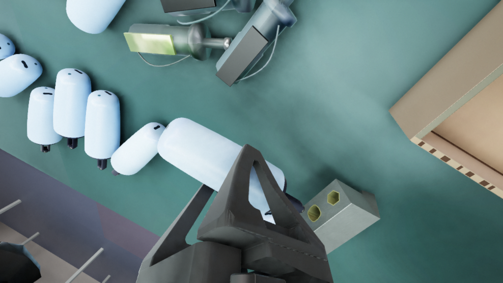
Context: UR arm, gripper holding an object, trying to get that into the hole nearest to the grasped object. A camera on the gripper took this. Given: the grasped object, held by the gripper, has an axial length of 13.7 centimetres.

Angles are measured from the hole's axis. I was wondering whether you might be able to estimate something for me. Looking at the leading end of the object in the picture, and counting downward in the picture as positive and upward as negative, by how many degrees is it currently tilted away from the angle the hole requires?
+4°
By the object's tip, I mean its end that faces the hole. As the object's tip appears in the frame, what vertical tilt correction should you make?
Tip tilted up
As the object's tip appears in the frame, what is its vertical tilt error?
Tip tilted down
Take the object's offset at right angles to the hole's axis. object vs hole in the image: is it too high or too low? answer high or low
low
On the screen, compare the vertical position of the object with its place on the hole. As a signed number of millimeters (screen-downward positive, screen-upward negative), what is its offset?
+1 mm
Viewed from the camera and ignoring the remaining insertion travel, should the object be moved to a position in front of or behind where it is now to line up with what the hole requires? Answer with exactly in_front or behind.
in_front
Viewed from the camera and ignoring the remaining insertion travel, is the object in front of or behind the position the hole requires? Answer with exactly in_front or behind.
behind
